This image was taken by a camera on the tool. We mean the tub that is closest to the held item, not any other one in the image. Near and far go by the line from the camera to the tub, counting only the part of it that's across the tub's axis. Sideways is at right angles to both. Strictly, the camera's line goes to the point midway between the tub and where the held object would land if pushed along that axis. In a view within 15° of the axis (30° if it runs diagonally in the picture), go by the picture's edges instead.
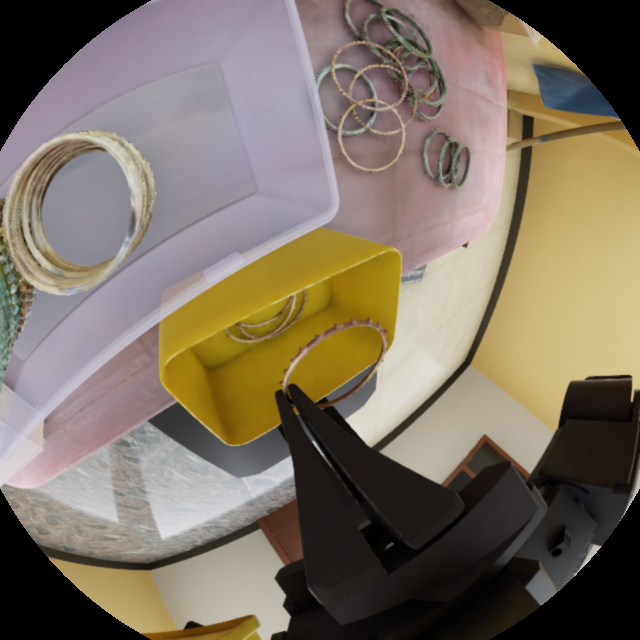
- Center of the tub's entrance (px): (310, 357)
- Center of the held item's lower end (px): (337, 368)
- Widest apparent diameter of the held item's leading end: 124 px
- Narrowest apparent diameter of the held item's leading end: 68 px
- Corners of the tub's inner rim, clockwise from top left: (151, 367), (401, 243), (391, 348), (233, 448)
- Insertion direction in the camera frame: [-0.56, -0.51, 0.66]
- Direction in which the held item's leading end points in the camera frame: [-0.46, -0.56, 0.69]
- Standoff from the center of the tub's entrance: 15.0 mm
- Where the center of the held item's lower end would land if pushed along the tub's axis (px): (319, 349)
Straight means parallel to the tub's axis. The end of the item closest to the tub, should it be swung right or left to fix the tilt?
It should be swung left.
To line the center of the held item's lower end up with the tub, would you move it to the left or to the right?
Left
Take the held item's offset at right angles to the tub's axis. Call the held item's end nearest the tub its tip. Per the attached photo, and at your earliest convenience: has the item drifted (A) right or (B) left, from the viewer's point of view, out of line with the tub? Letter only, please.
A
